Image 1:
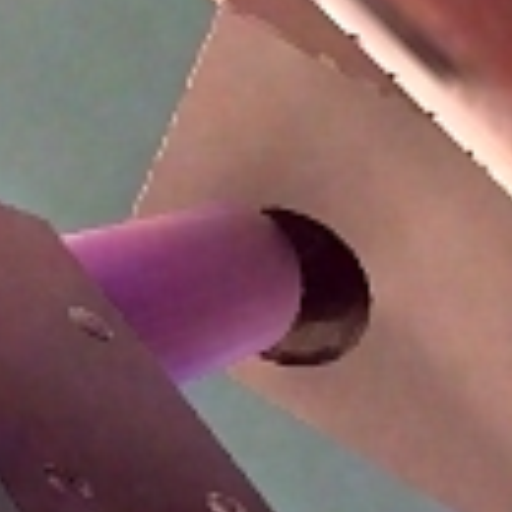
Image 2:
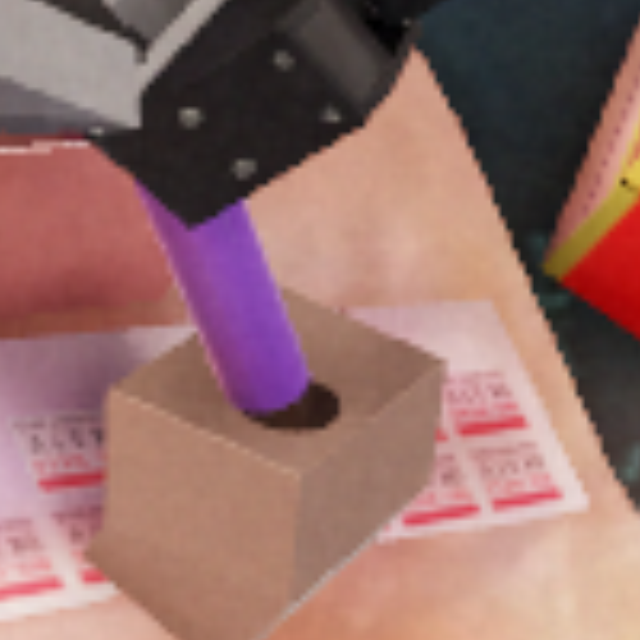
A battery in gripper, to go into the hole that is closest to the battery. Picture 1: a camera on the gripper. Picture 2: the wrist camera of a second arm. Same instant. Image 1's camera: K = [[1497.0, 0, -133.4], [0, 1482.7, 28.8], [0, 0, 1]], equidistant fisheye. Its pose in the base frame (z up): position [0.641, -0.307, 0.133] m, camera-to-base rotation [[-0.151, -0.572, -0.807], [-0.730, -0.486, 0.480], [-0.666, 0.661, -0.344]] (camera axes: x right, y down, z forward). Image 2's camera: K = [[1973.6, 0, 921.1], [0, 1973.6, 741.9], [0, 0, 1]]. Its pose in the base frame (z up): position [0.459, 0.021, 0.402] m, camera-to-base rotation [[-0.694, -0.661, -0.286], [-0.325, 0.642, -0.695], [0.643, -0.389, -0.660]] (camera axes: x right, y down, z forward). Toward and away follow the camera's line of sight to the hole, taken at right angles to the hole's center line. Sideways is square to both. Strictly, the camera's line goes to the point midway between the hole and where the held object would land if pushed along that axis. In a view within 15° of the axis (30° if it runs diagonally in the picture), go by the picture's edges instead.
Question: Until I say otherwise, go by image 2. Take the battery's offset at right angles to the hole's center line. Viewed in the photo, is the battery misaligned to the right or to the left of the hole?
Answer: Left

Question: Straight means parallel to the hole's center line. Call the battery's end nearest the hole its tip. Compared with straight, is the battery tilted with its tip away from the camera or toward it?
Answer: It's tilted with its tip away from the camera.

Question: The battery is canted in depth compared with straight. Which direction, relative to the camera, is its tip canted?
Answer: Away from the camera

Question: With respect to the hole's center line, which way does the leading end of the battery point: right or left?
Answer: Right

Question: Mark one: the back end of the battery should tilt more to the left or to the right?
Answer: right

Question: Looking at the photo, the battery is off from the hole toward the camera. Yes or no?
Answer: Yes

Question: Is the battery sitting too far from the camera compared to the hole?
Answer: No

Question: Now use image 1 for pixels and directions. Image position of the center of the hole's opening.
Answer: (283, 289)

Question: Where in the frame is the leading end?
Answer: (234, 279)

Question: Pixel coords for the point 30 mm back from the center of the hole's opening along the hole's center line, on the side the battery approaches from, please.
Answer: (175, 434)

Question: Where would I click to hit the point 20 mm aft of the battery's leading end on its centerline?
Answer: (143, 307)

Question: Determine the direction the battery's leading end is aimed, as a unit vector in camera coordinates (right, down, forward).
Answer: [0.67, -0.01, 0.74]

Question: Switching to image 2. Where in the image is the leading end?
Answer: (268, 387)

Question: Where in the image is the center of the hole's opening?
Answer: (288, 402)

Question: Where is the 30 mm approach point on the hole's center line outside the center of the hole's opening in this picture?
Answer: (297, 280)

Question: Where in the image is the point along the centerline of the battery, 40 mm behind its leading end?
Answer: (204, 226)

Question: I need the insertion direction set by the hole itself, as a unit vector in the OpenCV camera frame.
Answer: [-0.27, 0.72, 0.64]

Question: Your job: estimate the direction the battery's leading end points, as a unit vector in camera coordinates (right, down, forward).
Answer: [0.07, 0.65, 0.76]

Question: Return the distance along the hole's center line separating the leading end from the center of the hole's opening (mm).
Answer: 5 mm

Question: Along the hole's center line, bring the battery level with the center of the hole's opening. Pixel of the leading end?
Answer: (267, 408)

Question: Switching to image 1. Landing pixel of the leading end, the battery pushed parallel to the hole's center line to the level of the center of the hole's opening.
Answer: (252, 256)

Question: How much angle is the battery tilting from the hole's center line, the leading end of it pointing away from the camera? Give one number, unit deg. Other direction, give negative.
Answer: 14

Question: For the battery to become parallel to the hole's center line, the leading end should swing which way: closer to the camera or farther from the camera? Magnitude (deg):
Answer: Closer, 14°

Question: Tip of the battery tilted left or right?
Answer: Right

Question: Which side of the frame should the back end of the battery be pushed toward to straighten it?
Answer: Right
